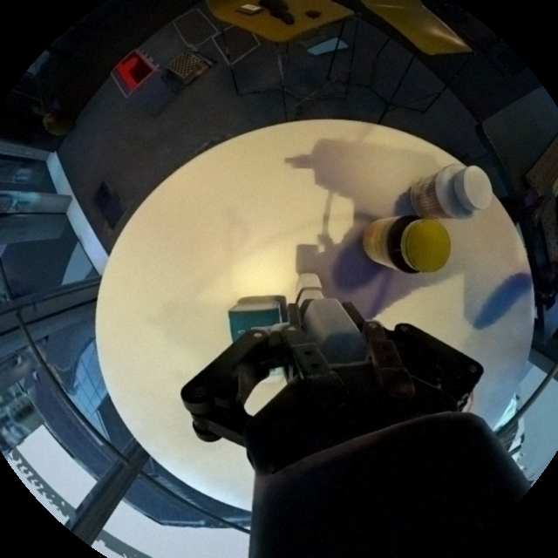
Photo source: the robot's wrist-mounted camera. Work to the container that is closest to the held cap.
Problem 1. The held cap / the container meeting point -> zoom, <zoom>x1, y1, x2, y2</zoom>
<zoom>260, 260, 380, 380</zoom>
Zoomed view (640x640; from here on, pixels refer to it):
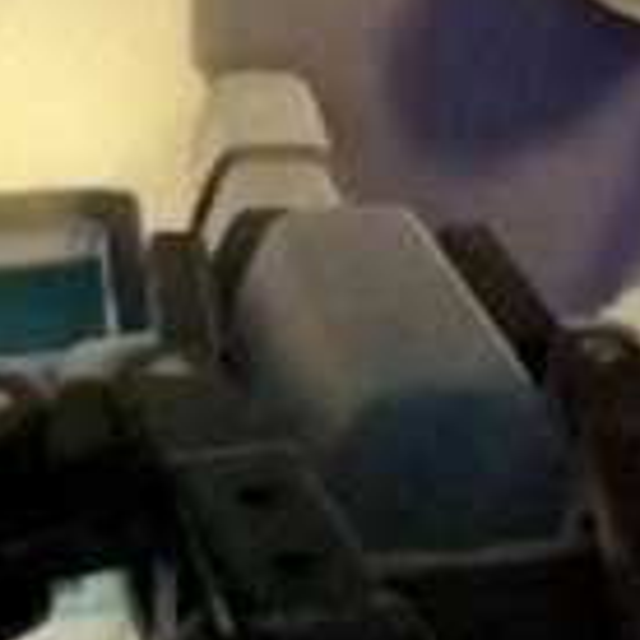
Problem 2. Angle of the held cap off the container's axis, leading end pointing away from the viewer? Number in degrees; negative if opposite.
-7
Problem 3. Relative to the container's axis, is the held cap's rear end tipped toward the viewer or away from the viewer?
Away
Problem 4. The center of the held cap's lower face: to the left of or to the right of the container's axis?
Right
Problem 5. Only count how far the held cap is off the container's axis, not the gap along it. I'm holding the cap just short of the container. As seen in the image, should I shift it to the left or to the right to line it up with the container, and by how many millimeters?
To the left, 5.8 mm
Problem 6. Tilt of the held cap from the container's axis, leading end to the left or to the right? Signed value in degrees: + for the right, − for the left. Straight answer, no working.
-6
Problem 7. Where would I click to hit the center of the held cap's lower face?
(333, 372)
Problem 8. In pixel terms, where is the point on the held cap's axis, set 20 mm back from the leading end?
(371, 458)
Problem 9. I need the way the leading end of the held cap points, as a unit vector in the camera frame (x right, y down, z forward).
[-0.04, -0.28, 0.96]
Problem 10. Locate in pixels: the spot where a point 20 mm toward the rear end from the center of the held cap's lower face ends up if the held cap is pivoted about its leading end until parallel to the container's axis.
(348, 443)
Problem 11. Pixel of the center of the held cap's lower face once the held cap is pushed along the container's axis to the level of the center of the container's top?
(325, 335)
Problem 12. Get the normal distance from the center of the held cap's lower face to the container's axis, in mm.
5.8
